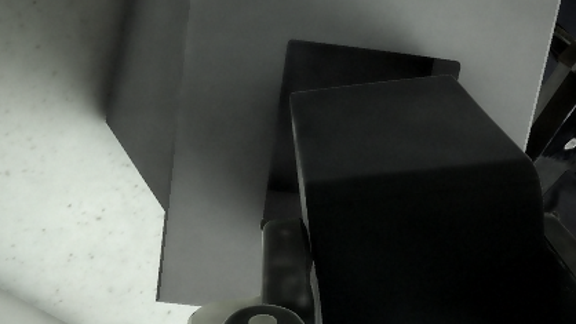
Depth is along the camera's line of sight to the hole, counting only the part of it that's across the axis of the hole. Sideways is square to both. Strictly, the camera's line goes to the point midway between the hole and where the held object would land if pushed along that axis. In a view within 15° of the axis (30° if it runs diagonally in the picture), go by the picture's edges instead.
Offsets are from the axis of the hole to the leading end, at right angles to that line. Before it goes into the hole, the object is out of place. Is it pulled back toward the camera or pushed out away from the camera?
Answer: Pushed out
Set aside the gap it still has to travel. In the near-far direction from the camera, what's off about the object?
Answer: It's too far from the camera.
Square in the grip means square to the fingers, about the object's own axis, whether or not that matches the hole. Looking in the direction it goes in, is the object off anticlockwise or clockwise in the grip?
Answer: anticlockwise
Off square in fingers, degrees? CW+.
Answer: -6°
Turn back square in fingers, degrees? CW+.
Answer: +6°
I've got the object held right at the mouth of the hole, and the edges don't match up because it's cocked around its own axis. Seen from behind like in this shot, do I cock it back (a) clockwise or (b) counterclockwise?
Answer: a
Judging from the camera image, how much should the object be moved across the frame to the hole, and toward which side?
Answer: 2.3 mm toward the left
